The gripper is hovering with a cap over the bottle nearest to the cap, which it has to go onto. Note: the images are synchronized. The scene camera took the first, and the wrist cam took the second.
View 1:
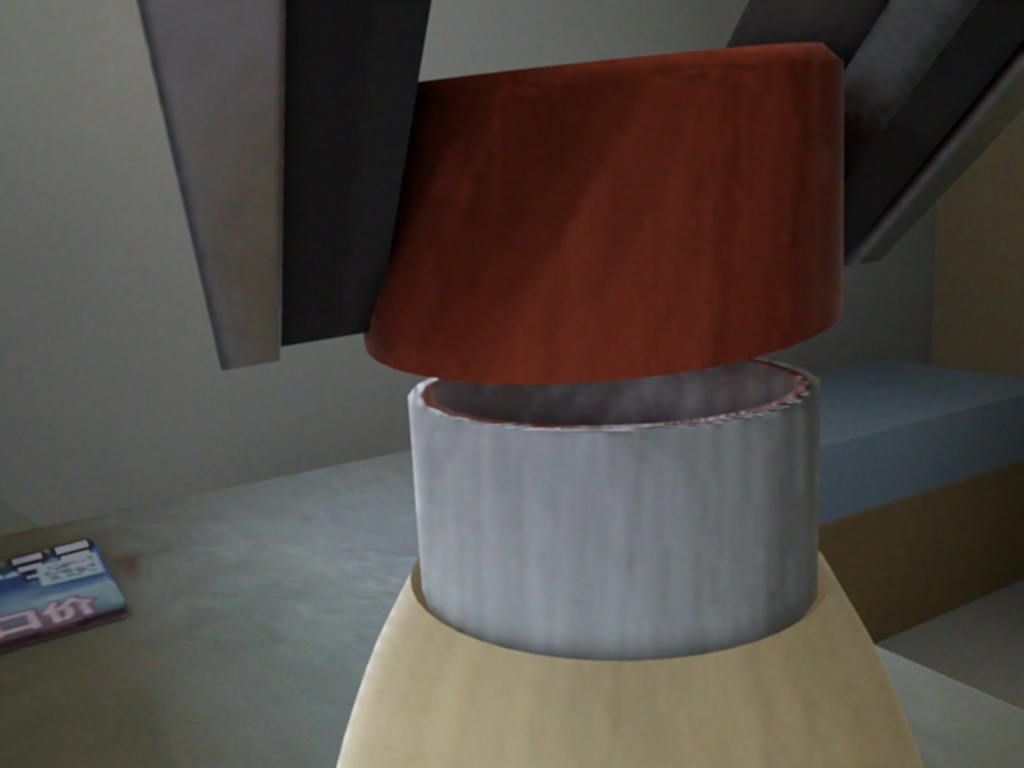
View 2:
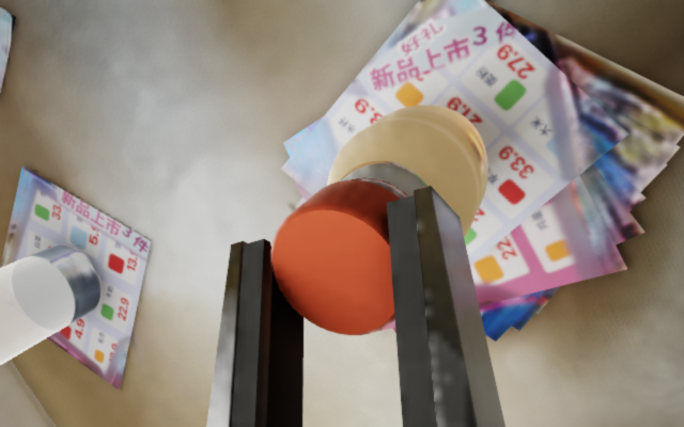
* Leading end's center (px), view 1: x=597, y=314
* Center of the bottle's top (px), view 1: x=610, y=382
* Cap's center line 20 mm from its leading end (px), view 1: x=578, y=70
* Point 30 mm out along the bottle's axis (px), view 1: x=600, y=28
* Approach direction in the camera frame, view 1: [0.05, 0.98, 0.19]
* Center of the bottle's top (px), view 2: x=369, y=231
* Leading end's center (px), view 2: x=359, y=243
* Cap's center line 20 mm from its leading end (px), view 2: x=334, y=274
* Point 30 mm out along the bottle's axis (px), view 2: x=337, y=268
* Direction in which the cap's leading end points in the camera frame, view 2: [0.36, -0.37, 0.86]
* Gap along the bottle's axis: 6.4 mm
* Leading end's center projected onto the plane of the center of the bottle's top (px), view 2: x=365, y=236
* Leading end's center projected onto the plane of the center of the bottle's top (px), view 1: x=599, y=386
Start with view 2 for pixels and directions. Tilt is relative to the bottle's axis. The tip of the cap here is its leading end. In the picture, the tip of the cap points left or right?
right
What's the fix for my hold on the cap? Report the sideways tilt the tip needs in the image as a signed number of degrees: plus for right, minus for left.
-3°
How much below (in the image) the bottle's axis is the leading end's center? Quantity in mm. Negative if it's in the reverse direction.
1.8
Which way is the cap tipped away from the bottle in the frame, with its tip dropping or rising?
rising
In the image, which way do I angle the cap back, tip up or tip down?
Tip down
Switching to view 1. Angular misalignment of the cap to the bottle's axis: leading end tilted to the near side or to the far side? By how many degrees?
Far side, 6°
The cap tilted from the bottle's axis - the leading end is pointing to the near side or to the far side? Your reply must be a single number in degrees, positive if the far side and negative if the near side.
6
